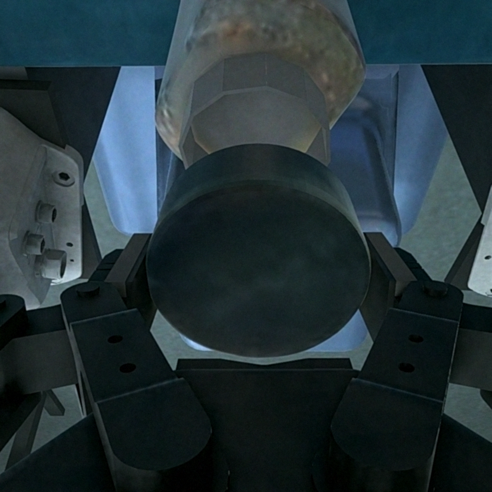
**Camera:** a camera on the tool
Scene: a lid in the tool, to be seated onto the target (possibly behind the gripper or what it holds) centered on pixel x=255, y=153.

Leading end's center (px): [257, 234]
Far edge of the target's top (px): [256, 207]
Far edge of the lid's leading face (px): [258, 307]
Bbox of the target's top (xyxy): [180, 86, 330, 207]
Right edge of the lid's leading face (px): [355, 232]
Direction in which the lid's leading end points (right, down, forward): [0.01, -0.57, 0.82]
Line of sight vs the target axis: 39 degrees
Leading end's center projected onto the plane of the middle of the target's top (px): [256, 155]
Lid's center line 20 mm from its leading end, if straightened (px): [257, 286]

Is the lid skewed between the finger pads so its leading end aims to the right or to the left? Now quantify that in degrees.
0 degrees

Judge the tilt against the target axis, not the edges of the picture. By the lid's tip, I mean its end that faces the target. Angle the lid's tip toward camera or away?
toward

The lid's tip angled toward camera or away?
away
